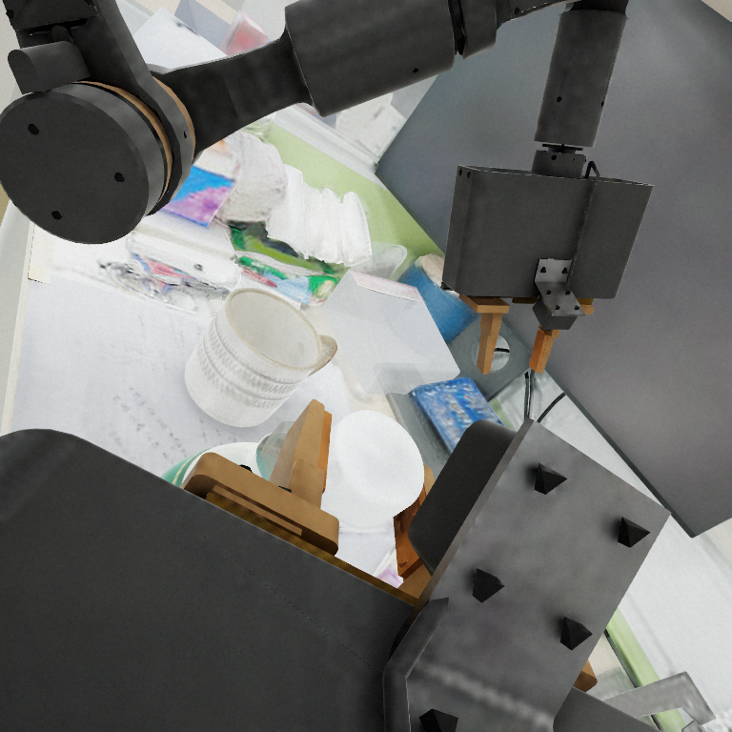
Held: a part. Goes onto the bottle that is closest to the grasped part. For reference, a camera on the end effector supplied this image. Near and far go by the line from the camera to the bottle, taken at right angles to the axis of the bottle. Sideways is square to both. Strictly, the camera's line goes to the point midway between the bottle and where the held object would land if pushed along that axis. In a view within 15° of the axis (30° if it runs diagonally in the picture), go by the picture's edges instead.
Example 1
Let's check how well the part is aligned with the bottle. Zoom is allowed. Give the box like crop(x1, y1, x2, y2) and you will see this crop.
crop(230, 360, 500, 630)
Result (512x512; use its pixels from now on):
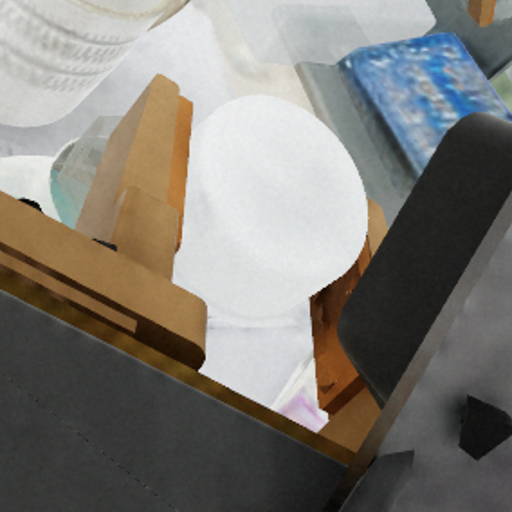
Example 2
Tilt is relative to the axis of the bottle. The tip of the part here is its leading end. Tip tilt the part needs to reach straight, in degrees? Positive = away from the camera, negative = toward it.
-11.4°
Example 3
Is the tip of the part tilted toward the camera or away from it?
away
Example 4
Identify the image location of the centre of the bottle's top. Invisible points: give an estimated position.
(148, 174)
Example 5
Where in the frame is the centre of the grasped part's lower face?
(231, 226)
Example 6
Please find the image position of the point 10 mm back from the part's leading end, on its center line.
(267, 199)
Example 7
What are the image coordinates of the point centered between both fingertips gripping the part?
(248, 173)
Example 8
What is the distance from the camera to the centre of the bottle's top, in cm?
16.3 cm
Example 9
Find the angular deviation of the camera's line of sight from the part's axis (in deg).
40.3°
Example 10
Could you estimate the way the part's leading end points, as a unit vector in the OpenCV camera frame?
[-0.54, 0.53, 0.65]
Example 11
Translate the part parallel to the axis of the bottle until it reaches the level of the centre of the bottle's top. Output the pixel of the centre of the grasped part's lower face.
(199, 255)
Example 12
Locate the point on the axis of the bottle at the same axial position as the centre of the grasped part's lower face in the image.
(178, 144)
